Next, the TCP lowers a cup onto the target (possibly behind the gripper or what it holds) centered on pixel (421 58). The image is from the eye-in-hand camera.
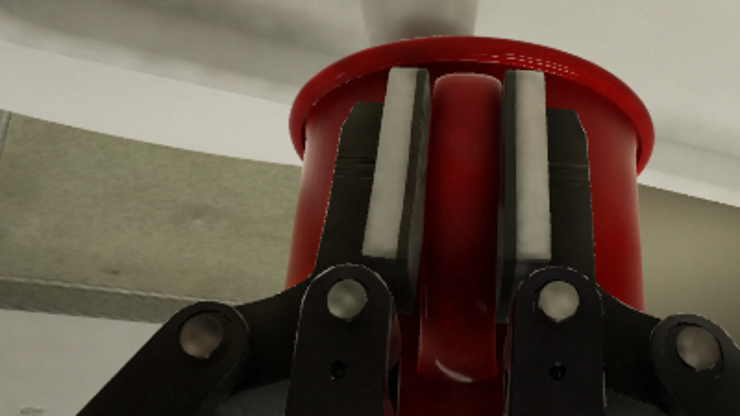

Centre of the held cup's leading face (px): [471, 134]
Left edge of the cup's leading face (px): [294, 128]
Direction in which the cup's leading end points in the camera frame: [0.03, -0.86, 0.52]
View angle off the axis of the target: 57 degrees
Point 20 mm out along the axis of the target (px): [423, 123]
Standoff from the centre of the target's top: 24 mm
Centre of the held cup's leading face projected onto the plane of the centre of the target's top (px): [466, 56]
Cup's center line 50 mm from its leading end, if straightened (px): [483, 327]
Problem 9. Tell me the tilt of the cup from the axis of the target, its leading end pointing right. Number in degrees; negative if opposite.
+5
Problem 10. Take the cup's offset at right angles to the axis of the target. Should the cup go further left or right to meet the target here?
left
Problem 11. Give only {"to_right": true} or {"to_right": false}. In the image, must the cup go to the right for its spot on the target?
{"to_right": false}
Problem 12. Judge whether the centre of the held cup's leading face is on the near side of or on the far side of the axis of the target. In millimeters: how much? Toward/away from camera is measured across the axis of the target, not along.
0 mm
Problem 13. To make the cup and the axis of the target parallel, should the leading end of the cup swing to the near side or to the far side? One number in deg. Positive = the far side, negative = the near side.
-1
